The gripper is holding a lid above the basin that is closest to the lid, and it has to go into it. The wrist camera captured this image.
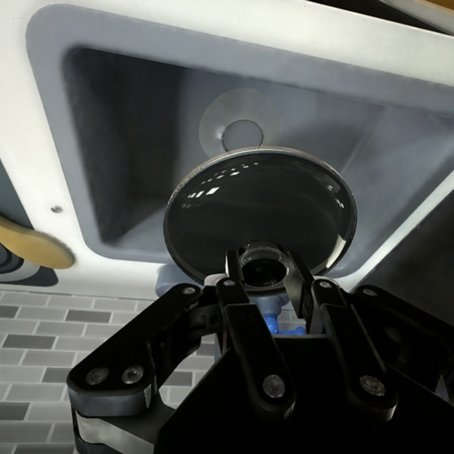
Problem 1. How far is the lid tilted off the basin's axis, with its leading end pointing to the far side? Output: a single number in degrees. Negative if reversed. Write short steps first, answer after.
Leading end at [257, 231]
30 mm back along its center line: [261, 266]
If it were straight, that would be at [262, 269]
The difference has a component of 2.6 px to the near side
At about 0.94 px/mm, that's 2.6 / 0.94 = 2.8 mm
Its tail end leans asin(2.8 / 30) = 5° that way, so its leading end points to the far side
Final answer: 5
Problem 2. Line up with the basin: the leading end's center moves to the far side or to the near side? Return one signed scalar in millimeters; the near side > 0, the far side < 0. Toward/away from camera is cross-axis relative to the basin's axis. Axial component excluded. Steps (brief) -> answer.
Leading end at [257, 231], basin at [252, 198]
Gap along the axis ≈ 27.1 mm
Pushed straight in, it lands at [254, 204]
Its miss has a component of 6.3 px to the far side
Scale that way ≈ 1.01 px/mm
Offset = 6.3 / 1.01 = 6.2 mm
Final answer: 6.2
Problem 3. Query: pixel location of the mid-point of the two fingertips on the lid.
[260, 265]
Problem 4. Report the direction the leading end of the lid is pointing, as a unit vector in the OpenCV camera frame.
[0.00, -0.68, 0.74]
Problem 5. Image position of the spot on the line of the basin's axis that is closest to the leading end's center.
[256, 225]
